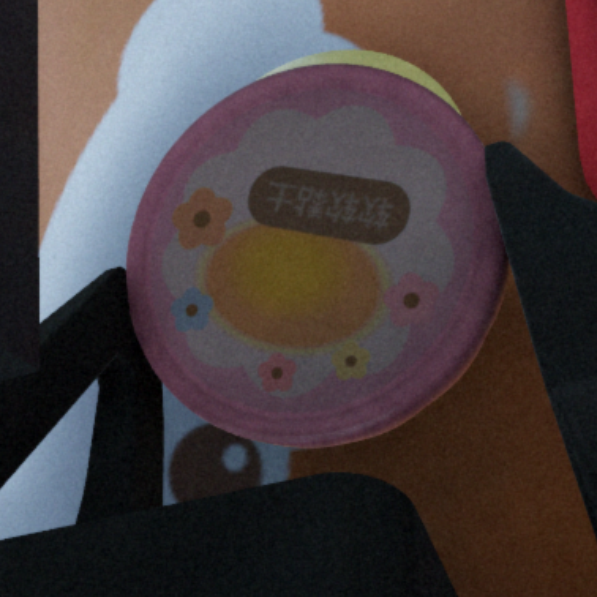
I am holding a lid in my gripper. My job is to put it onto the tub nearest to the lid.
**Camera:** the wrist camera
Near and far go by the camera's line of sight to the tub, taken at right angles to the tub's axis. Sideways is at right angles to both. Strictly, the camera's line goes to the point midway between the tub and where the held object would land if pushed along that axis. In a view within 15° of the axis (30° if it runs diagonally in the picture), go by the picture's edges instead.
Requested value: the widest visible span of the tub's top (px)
322 px
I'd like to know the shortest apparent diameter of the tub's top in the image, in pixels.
269 px
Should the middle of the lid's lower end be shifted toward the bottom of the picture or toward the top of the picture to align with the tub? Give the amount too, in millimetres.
Up, 7 mm
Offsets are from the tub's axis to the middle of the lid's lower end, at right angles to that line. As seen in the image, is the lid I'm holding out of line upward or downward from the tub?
downward
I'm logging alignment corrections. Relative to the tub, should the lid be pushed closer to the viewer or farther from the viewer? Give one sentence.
It should be pushed farther from the viewer.
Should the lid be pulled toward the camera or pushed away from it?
pushed
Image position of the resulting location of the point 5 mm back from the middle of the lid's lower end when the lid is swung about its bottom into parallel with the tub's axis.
(305, 248)
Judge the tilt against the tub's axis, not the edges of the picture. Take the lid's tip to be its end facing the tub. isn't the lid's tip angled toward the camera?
no
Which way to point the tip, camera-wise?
Toward the camera.
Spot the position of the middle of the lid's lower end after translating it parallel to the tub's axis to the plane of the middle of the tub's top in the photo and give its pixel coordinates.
(334, 273)
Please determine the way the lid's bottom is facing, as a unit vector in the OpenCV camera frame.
[0.41, 0.30, 0.86]
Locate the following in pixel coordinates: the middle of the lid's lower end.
(318, 260)
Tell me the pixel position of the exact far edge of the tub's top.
(222, 107)
